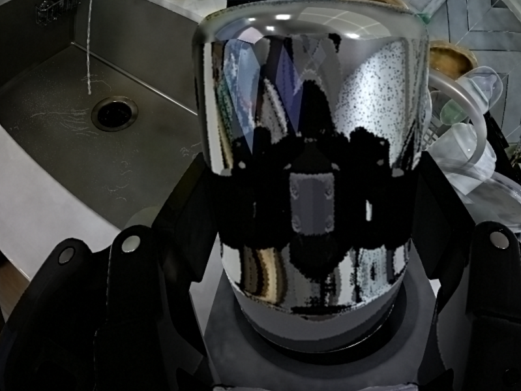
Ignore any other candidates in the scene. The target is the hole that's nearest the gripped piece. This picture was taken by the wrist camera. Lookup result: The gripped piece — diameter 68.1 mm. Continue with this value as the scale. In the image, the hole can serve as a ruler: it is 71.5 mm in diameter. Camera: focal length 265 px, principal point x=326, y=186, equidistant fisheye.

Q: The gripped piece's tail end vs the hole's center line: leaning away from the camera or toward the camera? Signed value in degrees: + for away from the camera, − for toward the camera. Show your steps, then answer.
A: Leading end at x=316, y=279
50 mm back along its center line: x=313, y=177
If it were straight, that would be at x=317, y=173
The difference has a component of 3.8 px toward the camera
At about 1.52 px/mm, that's 3.8 / 1.52 = 2.5 mm
Its tail end leans asin(2.5 / 50) = 3° that way, so its leading end points away from the camera
Final answer: -3
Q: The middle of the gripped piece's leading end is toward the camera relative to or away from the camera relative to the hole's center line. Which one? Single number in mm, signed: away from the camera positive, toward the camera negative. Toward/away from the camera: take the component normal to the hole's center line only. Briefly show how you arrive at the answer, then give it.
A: Leading end at x=316, y=279, hole at x=326, y=290
Gap along the axis ≈ 6.9 mm
Pushed straight in, it lands at x=316, y=288
Its miss has a component of 1.4 px away from the camera
Scale that way ≈ 1.76 px/mm
Offset = 1.4 / 1.76 = 0.8 mm
Final answer: 0.8
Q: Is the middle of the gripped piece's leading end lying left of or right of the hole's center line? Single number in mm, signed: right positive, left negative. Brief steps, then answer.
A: Leading end at x=316, y=279, hole at x=326, y=290
Gap along the axis ≈ 6.9 mm
Pushed straight in, it lands at x=316, y=288
Its miss has a component of 9.7 px left
Scale that way ≈ 2.27 px/mm
Offset = 9.7 / 2.27 = 4.3 mm
Final answer: -4.3
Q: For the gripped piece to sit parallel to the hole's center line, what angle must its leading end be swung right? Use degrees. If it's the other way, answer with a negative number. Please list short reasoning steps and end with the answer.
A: Leading end at x=316, y=279
50 mm back along its center line: x=313, y=177
If it were straight, that would be at x=317, y=173
The difference has a component of 3.2 px left
At about 3.25 px/mm, that's 3.2 / 3.25 = 1.0 mm
Its tail end leans asin(1.0 / 50) = 1° that way, so its leading end points right
Final answer: -1
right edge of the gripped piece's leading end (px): x=395, y=277
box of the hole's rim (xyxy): [245, 237, 406, 365]
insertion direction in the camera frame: [-0.02, 0.87, 0.50]
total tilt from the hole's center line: 3°
